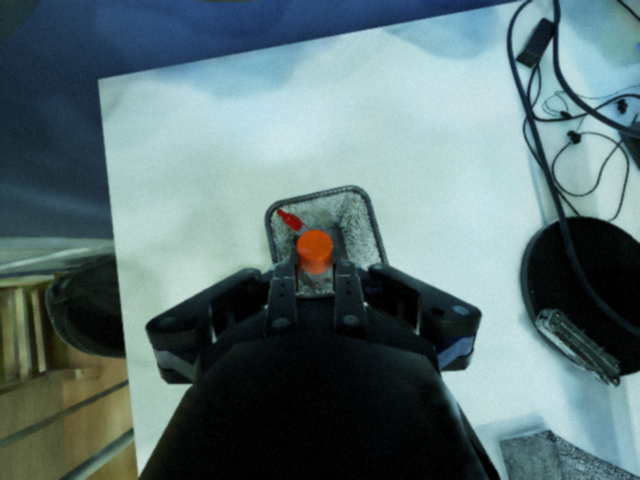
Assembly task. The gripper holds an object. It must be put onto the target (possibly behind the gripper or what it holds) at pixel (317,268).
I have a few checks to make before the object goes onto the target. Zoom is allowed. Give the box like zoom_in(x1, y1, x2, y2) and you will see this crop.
zoom_in(260, 220, 360, 320)
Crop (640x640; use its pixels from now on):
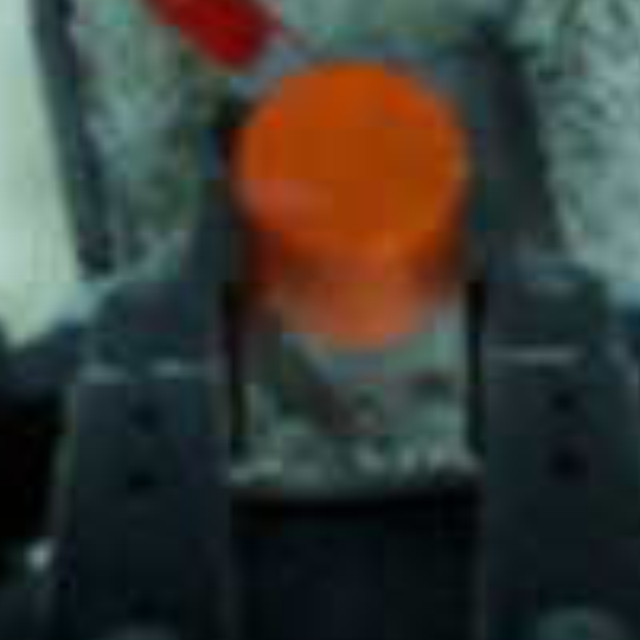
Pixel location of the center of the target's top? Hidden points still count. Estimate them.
(367, 309)
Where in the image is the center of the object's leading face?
(355, 251)
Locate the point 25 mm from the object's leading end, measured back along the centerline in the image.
(349, 155)
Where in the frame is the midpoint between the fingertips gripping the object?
(354, 234)
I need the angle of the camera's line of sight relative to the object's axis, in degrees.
26 degrees
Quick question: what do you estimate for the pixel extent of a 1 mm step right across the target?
7.1
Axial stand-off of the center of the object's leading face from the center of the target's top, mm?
Hard to tell from nearly end-on: roughly 8 to 29 mm. A look from the side would help.
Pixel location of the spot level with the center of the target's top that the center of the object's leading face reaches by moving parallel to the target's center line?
(354, 258)
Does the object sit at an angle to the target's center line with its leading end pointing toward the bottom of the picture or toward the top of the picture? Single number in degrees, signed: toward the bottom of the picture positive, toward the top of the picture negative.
22
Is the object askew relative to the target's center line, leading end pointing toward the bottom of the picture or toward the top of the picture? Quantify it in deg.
down, 22 degrees
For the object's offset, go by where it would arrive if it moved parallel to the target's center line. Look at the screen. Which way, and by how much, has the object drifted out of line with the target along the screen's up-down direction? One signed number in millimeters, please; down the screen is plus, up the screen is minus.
-7.1 mm
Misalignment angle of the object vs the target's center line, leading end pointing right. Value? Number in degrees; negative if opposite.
2
